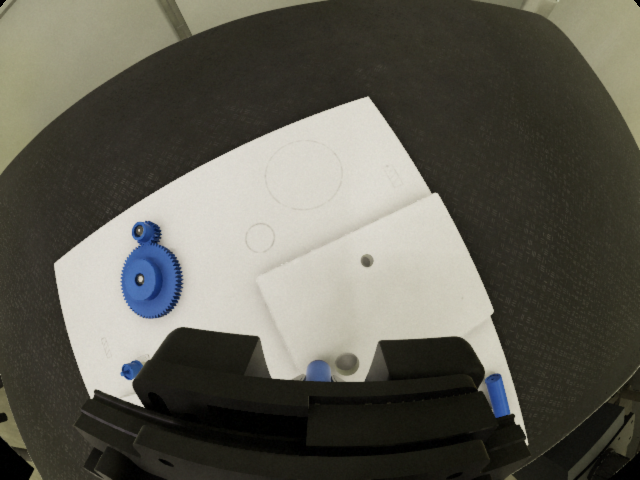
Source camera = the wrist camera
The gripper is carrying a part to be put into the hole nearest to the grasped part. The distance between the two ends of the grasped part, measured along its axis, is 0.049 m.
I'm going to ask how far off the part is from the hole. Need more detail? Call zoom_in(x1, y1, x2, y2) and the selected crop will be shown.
zoom_in(260, 300, 400, 440)
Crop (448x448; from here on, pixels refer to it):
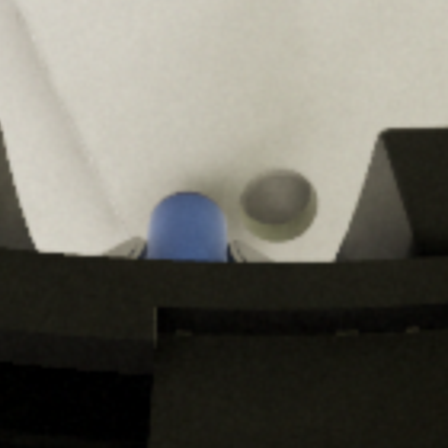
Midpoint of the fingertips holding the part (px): [183, 256]
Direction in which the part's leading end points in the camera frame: [0.01, 0.07, 1.00]
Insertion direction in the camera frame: [0.02, 0.19, 0.98]
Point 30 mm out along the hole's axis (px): [292, 247]
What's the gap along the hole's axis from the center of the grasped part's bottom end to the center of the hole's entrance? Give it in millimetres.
Unclear from this far: probably 0 to 21 mm. A closer look would help.
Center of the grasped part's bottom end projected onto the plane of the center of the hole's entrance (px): [188, 217]
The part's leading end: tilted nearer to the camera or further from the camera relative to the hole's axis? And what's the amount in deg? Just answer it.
7 degrees nearer
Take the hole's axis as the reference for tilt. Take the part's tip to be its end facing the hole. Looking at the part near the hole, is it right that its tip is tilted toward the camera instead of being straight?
Yes
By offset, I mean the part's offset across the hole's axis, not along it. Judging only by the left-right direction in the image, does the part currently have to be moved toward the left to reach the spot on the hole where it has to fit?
No
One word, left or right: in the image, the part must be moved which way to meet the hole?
right
